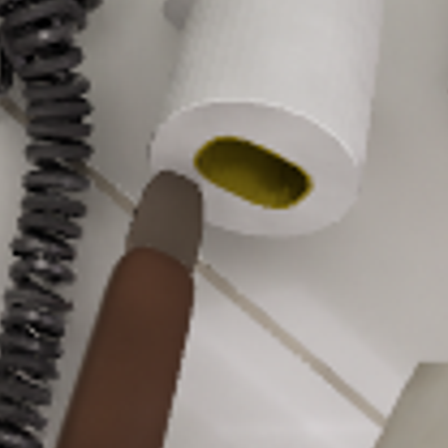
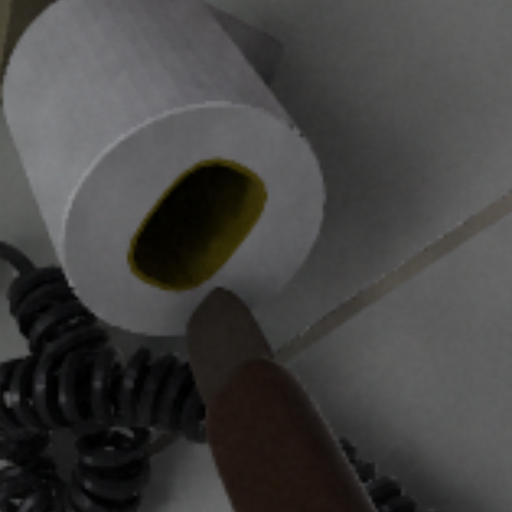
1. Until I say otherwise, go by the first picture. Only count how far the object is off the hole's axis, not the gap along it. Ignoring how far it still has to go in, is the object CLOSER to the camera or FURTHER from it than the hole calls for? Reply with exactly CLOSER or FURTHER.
FURTHER
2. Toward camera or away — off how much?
5.0 mm away from the camera.
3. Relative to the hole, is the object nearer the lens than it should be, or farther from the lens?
Farther
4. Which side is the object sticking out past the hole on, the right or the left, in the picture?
left
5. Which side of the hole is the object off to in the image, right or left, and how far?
Left, 14.0 mm
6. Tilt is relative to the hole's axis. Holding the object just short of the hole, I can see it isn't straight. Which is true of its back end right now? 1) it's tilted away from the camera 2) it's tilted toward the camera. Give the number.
2
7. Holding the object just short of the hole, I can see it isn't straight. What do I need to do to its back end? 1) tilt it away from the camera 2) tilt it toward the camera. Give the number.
1
